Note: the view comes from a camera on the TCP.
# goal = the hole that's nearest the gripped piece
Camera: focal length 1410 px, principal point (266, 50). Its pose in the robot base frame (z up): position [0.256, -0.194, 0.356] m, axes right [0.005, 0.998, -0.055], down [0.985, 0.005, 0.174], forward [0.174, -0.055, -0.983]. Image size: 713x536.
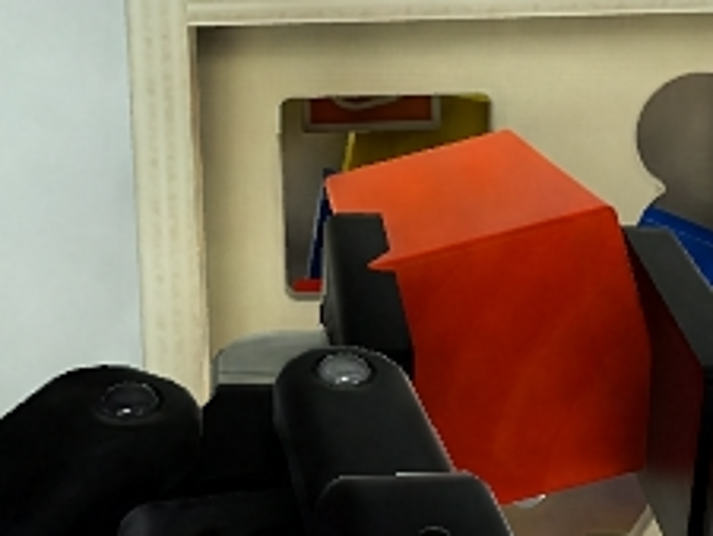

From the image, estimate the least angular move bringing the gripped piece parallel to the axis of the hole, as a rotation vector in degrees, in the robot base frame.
[3, 6, 0]
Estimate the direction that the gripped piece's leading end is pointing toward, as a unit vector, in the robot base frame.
[0.10, -0.06, -0.99]
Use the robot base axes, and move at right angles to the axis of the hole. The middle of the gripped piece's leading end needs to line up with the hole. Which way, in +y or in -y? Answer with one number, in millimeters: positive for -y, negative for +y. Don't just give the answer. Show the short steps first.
Move right ≈ -7.3 mm, along [-0.17, 0.99, 0.00]
Move away from the camera ≈ -1.1 mm, along [0.99, 0.17, 0.00]
y: -7.3 × 0.99 + -1.1 × 0.17 = -7.4 mm
Answer: 7.4
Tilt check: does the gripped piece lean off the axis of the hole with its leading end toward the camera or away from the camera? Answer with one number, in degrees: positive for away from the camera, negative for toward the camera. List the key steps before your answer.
If it were straight, the gripped piece would be seen about 18° from end-on
It's seen about 14° from end-on
Its back end leans 18 - 14 = 4° toward the camera, so its leading end points away from the camera
Answer: 4
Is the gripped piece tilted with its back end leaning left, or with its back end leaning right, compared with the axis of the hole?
Right
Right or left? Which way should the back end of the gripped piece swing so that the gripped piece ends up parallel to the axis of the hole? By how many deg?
4° left
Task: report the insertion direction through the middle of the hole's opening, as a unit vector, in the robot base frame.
[0.00, 0.00, -1.00]
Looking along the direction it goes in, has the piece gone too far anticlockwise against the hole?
Yes
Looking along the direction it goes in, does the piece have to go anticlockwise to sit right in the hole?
No
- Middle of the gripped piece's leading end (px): (442, 244)
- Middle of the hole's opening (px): (387, 198)
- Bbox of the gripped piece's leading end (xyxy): [323, 125, 560, 362]
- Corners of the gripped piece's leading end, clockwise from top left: (323, 176), (511, 125), (560, 312), (374, 362)
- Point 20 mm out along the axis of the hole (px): (390, 235)
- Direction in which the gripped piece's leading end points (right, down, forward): [0.00, -0.08, 1.00]
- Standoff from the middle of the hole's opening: 24.6 mm
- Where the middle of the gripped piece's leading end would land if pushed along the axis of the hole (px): (432, 198)
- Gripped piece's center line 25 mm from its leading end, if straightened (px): (455, 303)
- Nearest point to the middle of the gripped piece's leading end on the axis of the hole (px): (392, 244)
